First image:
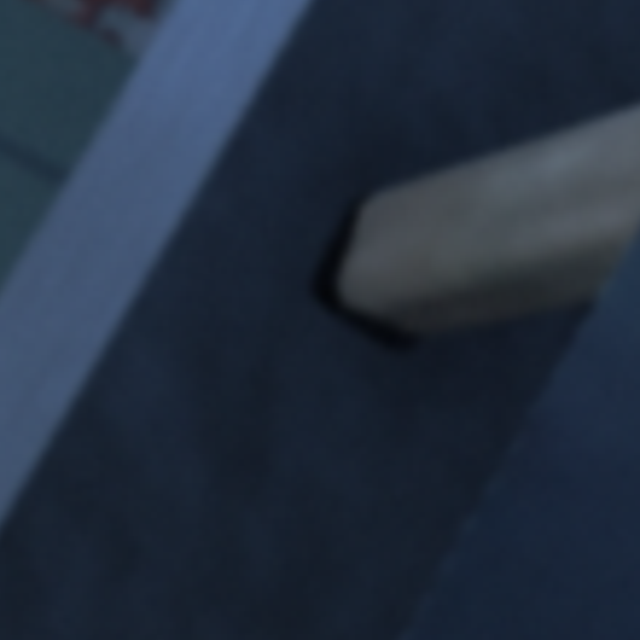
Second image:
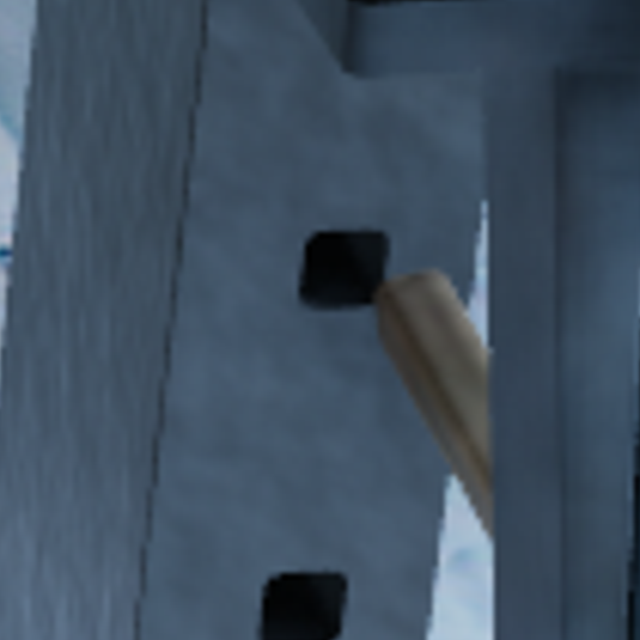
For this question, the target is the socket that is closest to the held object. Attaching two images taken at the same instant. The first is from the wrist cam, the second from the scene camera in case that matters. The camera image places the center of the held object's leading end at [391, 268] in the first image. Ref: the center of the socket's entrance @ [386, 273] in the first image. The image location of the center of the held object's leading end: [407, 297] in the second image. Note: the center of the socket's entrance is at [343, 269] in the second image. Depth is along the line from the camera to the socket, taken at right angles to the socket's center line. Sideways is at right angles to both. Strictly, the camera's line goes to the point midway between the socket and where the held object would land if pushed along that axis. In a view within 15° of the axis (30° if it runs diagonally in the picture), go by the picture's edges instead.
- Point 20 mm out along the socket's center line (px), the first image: [511, 233]
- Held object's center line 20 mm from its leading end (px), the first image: [532, 230]
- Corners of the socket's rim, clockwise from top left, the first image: [364, 183], [470, 252], [409, 363], [301, 293]
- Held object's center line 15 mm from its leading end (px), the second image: [452, 378]
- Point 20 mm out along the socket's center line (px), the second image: [407, 376]
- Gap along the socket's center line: 0.010 m
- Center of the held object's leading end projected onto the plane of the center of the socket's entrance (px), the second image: [373, 242]
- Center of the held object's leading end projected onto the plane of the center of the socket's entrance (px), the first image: [332, 287]
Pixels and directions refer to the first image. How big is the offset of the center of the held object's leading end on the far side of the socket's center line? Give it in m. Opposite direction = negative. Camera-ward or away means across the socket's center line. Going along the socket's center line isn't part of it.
-0.004
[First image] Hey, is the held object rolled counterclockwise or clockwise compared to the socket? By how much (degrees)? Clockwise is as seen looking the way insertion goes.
12° counterclockwise
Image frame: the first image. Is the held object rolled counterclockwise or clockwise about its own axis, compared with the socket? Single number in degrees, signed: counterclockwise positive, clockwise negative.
+12
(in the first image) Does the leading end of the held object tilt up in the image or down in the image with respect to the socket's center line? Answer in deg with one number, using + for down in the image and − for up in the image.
-1
